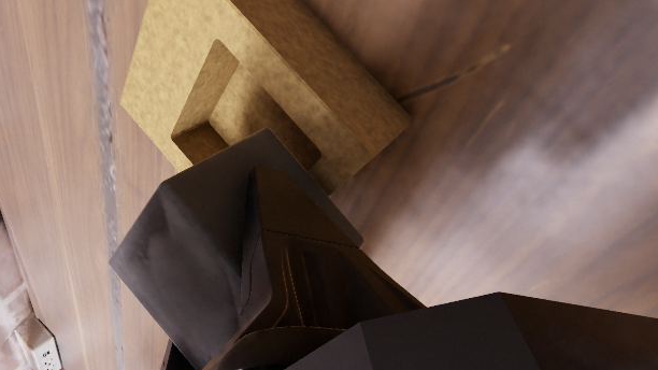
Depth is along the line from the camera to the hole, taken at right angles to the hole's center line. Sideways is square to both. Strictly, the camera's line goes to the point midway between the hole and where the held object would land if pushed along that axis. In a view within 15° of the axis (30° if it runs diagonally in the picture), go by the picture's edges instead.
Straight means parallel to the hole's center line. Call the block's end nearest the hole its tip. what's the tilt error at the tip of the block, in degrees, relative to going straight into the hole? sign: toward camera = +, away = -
-4°
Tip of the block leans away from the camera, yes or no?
Yes
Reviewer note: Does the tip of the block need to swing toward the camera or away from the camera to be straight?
The tip needs to swing 4° toward the camera.
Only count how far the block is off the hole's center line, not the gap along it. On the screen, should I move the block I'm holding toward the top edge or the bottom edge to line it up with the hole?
top
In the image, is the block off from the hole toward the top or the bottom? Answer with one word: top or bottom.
bottom
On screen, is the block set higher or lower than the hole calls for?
lower
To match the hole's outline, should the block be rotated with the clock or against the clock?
against
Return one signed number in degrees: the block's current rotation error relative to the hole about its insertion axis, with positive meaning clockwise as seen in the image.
3
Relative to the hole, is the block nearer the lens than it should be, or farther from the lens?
Nearer
